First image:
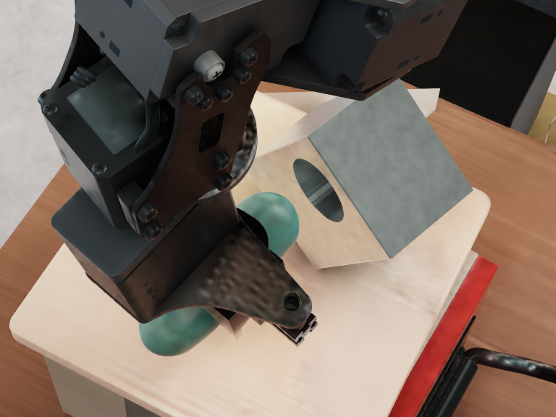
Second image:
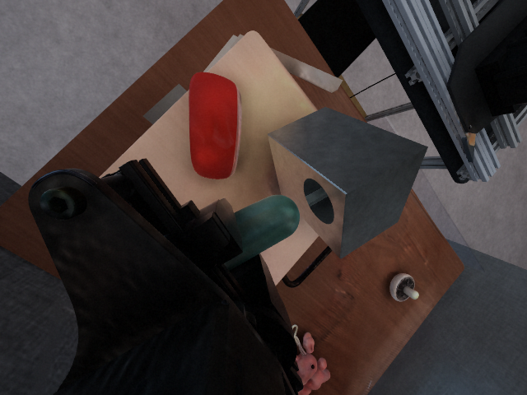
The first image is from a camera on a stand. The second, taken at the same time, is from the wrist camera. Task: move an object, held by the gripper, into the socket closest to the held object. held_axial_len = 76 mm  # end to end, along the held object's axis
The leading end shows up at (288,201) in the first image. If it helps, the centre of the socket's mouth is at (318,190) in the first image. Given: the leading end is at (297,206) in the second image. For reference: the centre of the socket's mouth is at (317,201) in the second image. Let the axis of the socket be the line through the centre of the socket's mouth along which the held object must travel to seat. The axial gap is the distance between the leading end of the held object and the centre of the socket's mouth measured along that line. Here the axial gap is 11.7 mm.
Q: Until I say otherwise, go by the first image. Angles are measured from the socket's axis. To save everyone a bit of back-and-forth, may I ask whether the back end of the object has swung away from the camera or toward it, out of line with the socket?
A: Away
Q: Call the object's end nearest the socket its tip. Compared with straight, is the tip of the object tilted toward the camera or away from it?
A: The tip is tilted 9.8° toward the camera.
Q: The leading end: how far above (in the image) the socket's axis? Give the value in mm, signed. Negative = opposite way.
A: 4
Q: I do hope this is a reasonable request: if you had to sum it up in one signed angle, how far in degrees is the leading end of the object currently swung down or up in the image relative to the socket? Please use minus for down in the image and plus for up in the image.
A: +7.9°
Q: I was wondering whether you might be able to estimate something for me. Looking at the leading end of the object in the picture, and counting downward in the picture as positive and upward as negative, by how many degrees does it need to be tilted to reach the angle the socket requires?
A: +7.9°
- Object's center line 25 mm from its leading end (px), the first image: (243,248)
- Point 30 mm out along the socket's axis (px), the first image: (259,236)
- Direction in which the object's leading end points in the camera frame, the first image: [0.68, -0.70, 0.20]
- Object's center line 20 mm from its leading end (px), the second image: (263,224)
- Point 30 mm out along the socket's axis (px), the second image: (269,229)
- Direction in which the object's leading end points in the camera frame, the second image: [0.88, -0.48, -0.03]
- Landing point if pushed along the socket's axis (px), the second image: (315,195)
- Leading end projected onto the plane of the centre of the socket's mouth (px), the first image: (311,183)
